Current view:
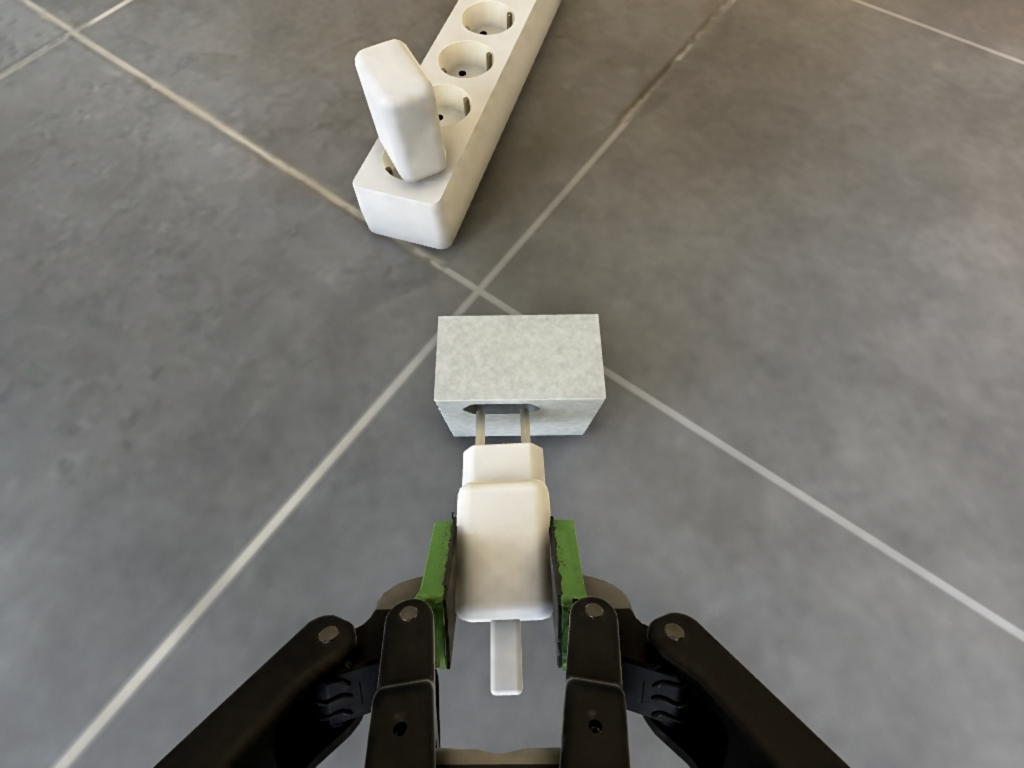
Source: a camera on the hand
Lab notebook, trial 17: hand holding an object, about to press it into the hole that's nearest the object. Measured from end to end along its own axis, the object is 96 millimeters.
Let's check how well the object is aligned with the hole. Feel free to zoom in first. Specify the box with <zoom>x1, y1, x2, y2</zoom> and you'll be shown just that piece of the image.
<zoom>300, 320, 710, 730</zoom>
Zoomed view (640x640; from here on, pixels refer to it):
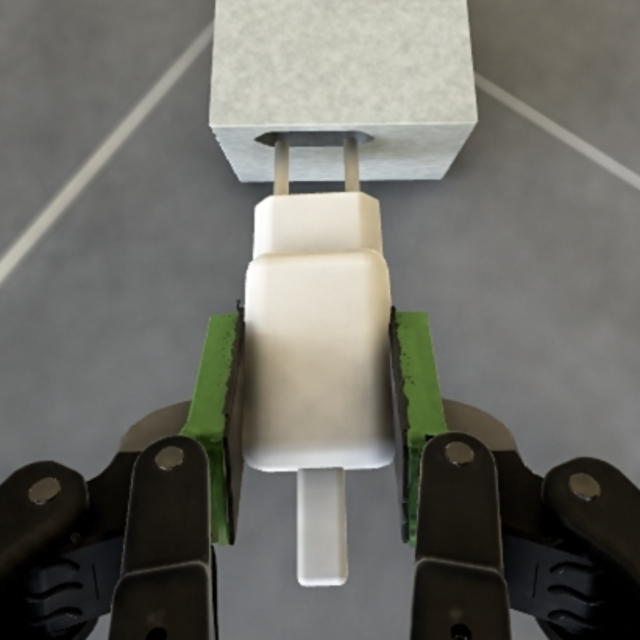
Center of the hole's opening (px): [314, 139]
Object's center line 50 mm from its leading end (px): [319, 336]
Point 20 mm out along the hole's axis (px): [314, 213]
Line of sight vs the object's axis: 61 degrees
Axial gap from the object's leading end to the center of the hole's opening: 0.9 mm
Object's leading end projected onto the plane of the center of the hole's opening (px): [316, 139]
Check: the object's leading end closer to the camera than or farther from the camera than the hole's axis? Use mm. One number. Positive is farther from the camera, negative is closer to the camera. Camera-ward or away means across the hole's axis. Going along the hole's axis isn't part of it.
0.2
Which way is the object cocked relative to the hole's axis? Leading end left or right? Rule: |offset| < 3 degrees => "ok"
ok
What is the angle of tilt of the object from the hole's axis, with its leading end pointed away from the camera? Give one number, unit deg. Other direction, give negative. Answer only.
12
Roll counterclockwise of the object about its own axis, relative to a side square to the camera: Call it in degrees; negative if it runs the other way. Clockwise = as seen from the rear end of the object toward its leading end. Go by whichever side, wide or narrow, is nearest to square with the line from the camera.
4
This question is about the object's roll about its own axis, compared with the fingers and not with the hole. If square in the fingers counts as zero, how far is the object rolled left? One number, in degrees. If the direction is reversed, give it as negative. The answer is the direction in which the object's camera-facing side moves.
3
